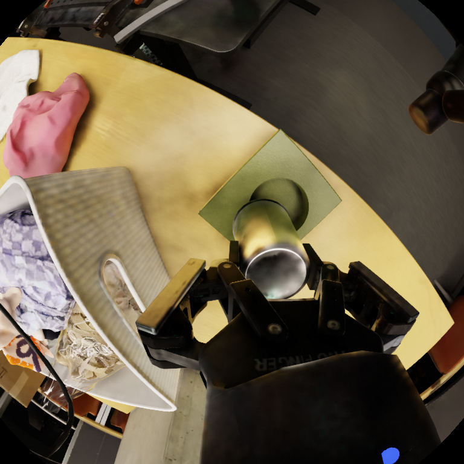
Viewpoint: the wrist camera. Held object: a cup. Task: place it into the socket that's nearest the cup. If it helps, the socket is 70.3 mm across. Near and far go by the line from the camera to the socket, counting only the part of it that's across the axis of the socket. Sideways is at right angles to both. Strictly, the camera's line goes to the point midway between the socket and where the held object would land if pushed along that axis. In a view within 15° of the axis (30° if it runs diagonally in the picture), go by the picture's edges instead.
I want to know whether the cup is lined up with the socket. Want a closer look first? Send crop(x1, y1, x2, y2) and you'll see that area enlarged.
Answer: crop(190, 150, 350, 310)
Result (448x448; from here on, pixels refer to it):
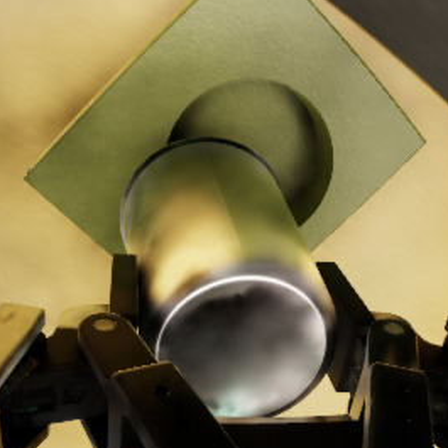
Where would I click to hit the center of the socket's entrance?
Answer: [251, 165]
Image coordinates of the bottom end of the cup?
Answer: [203, 218]
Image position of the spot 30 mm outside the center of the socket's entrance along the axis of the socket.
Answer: [267, 187]
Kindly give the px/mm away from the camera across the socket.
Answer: 2.4
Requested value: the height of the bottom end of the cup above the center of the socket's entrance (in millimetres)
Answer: 12.8 mm
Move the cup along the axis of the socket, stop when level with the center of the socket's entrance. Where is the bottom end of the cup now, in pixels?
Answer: [200, 207]
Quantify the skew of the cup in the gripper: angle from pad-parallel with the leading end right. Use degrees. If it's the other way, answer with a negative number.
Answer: 0
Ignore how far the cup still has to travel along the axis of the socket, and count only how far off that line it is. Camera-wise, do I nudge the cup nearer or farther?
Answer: nearer
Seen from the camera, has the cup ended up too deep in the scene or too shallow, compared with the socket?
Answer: Too deep
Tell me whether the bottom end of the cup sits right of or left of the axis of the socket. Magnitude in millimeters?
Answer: left, 26.2 mm
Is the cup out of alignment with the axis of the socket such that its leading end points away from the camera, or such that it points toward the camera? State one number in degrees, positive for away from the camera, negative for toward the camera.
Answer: -1
